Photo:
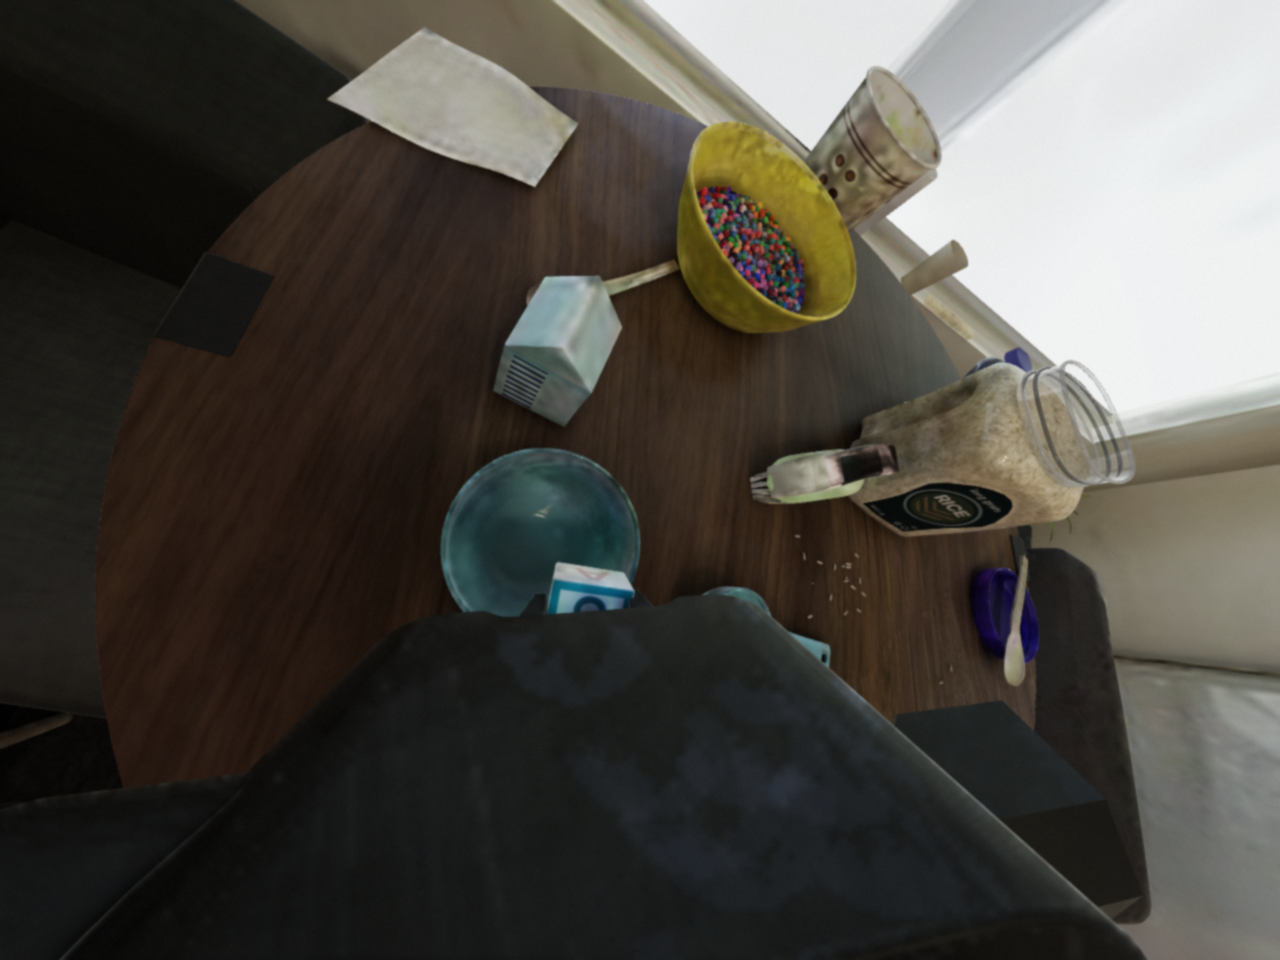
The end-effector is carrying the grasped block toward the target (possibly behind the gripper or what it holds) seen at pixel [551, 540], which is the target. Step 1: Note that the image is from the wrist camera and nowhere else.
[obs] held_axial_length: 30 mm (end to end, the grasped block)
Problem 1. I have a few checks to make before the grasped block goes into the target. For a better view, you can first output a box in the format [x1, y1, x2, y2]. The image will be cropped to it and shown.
[270, 210, 910, 850]
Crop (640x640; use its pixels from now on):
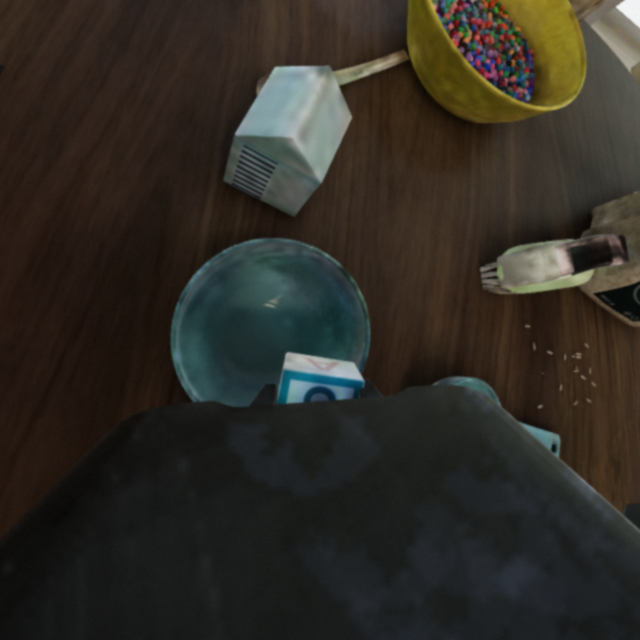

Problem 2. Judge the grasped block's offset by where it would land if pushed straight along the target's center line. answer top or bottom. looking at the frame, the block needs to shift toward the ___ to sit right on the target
top

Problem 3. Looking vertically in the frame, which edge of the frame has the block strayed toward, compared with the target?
The bottom edge

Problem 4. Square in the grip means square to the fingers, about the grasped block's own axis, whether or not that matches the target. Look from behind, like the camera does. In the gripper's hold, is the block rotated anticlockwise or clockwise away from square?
It's rotated clockwise by 12 degrees.

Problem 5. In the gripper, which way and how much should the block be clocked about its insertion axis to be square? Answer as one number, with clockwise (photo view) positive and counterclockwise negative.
-12°

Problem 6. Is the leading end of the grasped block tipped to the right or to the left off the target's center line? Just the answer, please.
Right

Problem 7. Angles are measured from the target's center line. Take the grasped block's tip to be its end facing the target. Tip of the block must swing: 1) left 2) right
1

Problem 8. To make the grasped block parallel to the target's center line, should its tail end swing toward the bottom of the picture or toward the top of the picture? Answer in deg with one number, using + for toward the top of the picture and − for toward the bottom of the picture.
+14

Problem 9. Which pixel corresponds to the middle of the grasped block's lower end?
x=314, y=391

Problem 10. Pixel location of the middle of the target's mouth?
x=281, y=330

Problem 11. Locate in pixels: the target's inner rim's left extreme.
x=176, y=325

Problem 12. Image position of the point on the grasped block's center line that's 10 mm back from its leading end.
x=315, y=398

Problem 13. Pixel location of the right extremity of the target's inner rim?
x=367, y=334

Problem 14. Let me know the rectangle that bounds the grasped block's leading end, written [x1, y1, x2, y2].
[272, 351, 354, 430]

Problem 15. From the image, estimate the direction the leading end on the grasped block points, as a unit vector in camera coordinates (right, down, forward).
[-0.17, 0.01, 0.99]

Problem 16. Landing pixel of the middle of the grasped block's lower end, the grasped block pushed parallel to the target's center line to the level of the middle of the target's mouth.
x=306, y=390

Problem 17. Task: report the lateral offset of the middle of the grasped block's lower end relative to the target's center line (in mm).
29
